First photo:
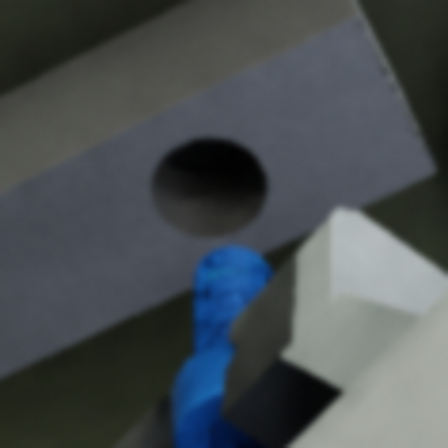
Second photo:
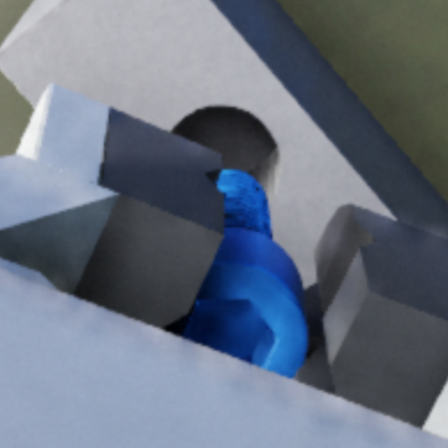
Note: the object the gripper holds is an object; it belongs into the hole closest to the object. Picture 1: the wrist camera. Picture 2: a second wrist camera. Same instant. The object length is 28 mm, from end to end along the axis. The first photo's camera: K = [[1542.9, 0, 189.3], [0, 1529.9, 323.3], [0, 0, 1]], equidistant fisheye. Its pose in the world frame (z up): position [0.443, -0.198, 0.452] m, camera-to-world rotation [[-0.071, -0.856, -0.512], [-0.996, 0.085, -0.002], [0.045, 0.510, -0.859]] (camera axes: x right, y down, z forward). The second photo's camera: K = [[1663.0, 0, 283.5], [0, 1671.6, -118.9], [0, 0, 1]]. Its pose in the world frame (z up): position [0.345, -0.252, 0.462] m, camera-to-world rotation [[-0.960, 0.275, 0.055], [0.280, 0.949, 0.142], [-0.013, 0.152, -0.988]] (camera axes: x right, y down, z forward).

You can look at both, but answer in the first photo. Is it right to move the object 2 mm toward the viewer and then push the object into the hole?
No. Tilt the object's tail end 3° toward the viewer, pivoting on its leading end. Then make that move, and guide it straight in.
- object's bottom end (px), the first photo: (234, 277)
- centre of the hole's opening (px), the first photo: (209, 188)
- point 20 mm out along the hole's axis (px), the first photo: (220, 275)
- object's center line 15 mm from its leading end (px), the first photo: (240, 361)
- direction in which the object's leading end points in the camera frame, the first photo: [-0.02, -0.55, 0.83]
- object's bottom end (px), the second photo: (226, 208)
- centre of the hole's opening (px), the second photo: (221, 166)
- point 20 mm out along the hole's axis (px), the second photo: (209, 238)
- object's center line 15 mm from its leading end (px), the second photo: (227, 273)
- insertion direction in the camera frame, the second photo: [0.01, -0.15, 0.99]
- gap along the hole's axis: 17 mm
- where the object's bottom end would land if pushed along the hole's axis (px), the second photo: (234, 149)
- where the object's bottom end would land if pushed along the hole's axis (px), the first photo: (223, 202)
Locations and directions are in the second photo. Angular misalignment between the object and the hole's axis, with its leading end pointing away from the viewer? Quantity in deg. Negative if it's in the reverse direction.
0
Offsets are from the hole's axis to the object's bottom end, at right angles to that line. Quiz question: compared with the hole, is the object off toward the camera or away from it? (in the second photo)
Toward it
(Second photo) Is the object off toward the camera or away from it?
toward
